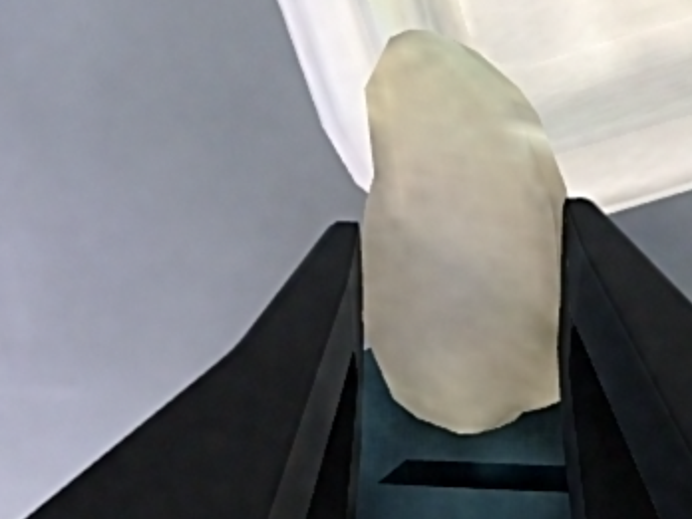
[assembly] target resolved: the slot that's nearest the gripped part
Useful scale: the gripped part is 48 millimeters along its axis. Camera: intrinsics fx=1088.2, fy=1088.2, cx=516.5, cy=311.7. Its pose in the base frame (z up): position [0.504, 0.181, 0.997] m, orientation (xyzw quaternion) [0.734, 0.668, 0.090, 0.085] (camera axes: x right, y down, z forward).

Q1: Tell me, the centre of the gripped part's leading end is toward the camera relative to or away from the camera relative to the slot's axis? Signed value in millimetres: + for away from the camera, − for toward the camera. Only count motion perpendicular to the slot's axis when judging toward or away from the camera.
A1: +5
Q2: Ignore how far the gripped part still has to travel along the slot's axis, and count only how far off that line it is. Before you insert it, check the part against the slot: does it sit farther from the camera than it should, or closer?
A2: Farther
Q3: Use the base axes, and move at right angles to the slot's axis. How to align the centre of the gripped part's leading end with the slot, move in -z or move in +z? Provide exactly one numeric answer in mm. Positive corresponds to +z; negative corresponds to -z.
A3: +4
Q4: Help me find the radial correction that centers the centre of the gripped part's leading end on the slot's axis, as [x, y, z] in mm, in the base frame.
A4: [2.4, 0.7, 4.4]
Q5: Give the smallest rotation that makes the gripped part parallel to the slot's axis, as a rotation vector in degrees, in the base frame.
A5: [0, 22, 0]
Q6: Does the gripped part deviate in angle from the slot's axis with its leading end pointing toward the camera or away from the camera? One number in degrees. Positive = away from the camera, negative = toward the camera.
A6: -22
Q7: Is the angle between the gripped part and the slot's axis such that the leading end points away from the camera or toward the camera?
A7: toward
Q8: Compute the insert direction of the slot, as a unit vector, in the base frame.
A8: [0.87, 0.00, -0.49]
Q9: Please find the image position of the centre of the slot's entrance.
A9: (491,475)
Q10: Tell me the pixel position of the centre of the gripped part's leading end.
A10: (482,431)
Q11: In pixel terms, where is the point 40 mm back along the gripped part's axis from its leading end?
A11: (444,104)
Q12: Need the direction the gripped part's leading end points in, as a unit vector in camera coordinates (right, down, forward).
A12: [0.09, 0.93, 0.36]
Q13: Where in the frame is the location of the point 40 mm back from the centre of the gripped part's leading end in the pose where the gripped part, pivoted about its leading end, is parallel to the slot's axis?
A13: (443,163)
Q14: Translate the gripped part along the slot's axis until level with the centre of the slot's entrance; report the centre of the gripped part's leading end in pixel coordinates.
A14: (483,444)
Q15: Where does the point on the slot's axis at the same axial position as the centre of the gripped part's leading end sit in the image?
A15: (489,463)
